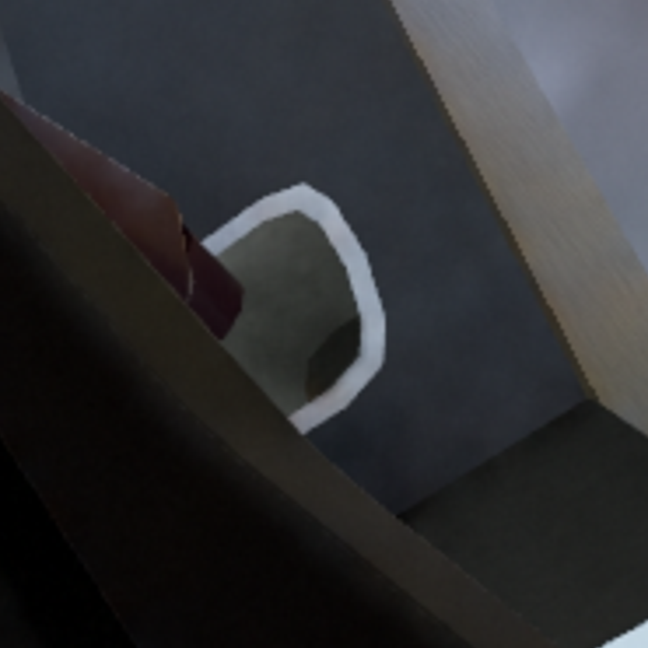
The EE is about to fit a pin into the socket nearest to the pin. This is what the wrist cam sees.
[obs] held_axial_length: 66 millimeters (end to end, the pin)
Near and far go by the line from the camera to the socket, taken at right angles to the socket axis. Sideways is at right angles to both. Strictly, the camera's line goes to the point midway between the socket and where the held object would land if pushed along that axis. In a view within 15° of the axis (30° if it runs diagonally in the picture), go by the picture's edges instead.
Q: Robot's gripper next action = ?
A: Swing the pin's tail end 15 degrees towards the camera, pivoting on its leading end. Move the pin 2 mm up in the image and 2 mm away from the camera. Then push it straight in.

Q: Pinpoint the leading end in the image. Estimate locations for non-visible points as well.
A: [209, 317]

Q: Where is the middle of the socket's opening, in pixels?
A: [268, 320]

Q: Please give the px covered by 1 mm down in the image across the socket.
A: 16.9

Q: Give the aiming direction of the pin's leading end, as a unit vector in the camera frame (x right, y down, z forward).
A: [0.77, 0.46, 0.44]

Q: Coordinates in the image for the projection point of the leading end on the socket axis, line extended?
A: [195, 277]

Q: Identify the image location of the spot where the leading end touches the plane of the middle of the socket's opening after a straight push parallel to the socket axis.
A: [282, 359]
